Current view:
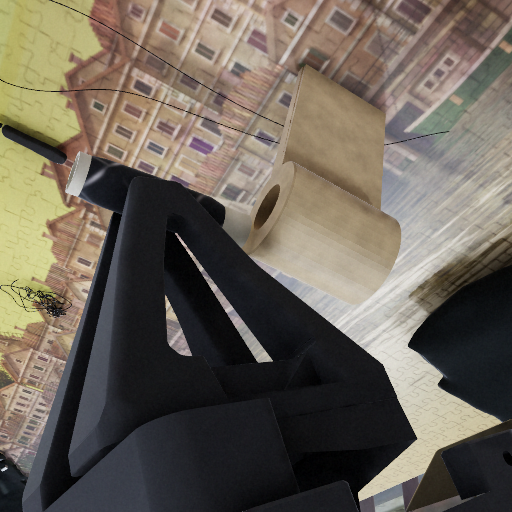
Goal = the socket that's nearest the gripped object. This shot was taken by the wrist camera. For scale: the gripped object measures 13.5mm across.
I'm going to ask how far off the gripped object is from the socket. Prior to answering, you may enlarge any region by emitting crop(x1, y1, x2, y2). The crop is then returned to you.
crop(100, 120, 320, 340)
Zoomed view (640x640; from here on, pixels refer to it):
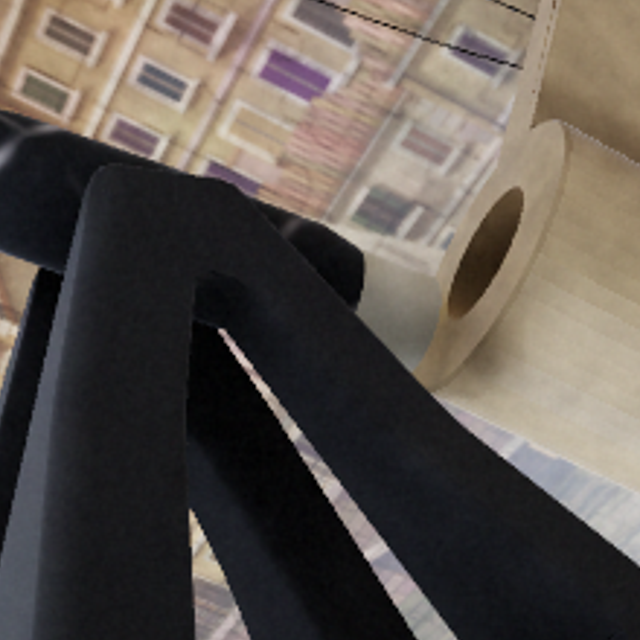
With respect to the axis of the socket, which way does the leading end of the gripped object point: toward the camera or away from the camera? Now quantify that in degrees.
10° away
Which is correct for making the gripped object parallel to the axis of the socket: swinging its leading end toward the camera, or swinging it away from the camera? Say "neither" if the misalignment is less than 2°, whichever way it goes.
toward
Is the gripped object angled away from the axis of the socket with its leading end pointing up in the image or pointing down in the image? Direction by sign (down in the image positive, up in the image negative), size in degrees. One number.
-6
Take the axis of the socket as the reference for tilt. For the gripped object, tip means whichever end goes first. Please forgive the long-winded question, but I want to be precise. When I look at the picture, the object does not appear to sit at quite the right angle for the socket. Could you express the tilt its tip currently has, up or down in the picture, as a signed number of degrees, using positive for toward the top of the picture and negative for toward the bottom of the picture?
+6°
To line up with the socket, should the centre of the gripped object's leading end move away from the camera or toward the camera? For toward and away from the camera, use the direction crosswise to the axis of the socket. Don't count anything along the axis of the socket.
toward
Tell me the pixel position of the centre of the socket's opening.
(484, 253)
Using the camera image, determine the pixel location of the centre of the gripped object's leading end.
(412, 326)
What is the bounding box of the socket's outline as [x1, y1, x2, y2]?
[447, 186, 523, 320]
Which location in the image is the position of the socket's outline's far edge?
(466, 246)
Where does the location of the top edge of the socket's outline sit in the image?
(518, 186)
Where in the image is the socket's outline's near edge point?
(503, 260)
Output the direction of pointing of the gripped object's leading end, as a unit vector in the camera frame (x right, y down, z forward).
[0.85, 0.29, 0.44]
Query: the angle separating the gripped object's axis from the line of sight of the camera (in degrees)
66
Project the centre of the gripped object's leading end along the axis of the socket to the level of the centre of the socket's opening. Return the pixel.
(436, 338)
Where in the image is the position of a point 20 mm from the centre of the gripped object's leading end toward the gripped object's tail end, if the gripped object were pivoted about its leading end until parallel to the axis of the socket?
(243, 242)
